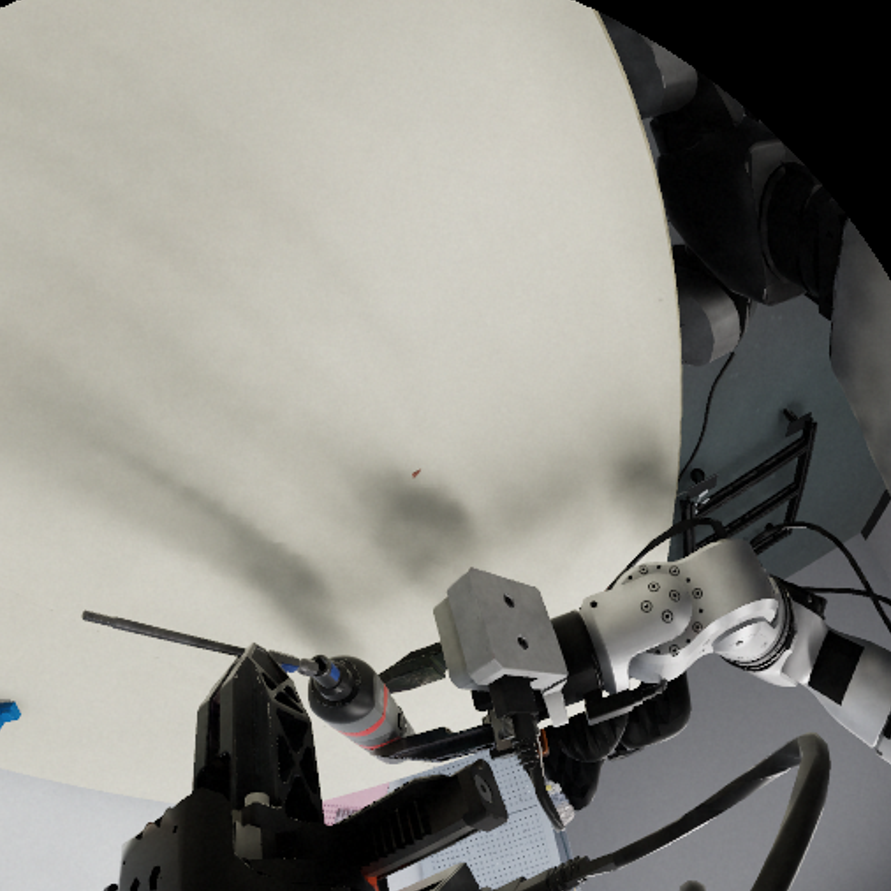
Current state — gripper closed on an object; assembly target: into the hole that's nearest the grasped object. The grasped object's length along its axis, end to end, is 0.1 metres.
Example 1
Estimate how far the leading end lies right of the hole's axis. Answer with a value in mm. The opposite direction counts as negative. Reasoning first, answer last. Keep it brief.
Leading end at [313, 668], hole at [318, 665]
Gap along the axis ≈ 3.3 mm
Pushed straight in, it lands at [316, 671]
Its miss has a component of 2.6 px left
Scale that way ≈ 2.27 px/mm
Offset = 2.6 / 2.27 = 1.1 mm
So: -1.1
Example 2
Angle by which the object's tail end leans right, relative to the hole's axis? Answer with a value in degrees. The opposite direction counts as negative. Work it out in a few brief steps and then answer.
Leading end at [313, 668]
50 mm back along its center line: [219, 647]
If it were straight, that would be at [261, 617]
The difference has a component of 46.6 px left
At about 2.7 px/mm, that's 46.6 / 2.7 = 17.3 mm
Its tail end leans asin(17.3 / 50) = 20° that way, so its leading end points right
So: -20
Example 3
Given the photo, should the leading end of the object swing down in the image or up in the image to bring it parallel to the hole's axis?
Down
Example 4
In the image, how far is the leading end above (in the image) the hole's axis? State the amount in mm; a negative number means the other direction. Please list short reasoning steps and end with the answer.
Leading end at [313, 668], hole at [318, 665]
Gap along the axis ≈ 3.3 mm
Pushed straight in, it lands at [316, 671]
Its miss has a component of 5.5 px down in the image
Scale that way ≈ 2.22 px/mm
Offset = 5.5 / 2.22 = 2.5 mm
So: -2.5
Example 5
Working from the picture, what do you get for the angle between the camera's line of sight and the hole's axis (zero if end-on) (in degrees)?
28°
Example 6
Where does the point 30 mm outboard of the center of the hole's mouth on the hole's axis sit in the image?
[291, 637]
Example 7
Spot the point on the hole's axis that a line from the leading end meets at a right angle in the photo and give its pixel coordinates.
[315, 662]
